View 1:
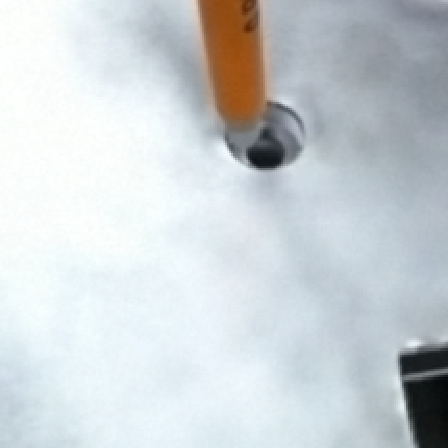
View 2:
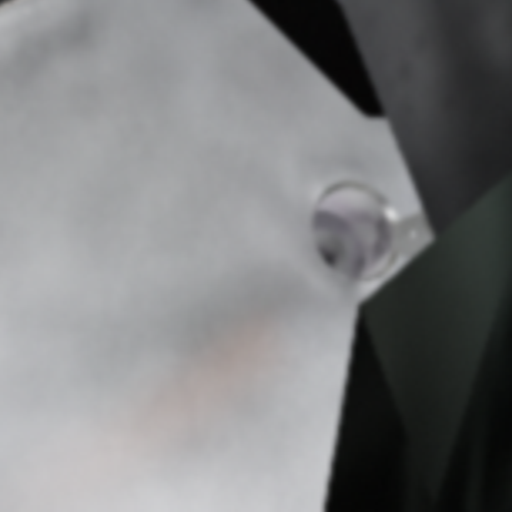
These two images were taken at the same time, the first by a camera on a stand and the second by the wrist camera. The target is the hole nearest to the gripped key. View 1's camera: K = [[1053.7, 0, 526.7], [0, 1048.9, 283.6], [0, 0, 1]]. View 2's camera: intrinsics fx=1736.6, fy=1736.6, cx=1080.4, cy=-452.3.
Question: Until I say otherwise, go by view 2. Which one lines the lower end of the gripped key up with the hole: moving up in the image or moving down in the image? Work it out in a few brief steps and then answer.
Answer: Leading end at [405, 242], hole at [357, 230]
Gap along the axis ≈ 5.4 mm
Pushed straight in, it lands at [377, 262]
Its miss has a component of 37.2 px down in the image
Scale that way ≈ 7.91 px/mm
Offset = 37.2 / 7.91 = 4.7 mm
Answer: up
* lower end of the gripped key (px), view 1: [244, 137]
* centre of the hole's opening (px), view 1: [265, 135]
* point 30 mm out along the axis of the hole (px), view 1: [265, 37]
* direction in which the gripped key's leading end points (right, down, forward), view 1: [-0.19, 0.35, 0.92]
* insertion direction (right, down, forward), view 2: [-0.77, 0.57, 0.28]
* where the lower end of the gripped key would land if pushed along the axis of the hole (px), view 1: [244, 152]
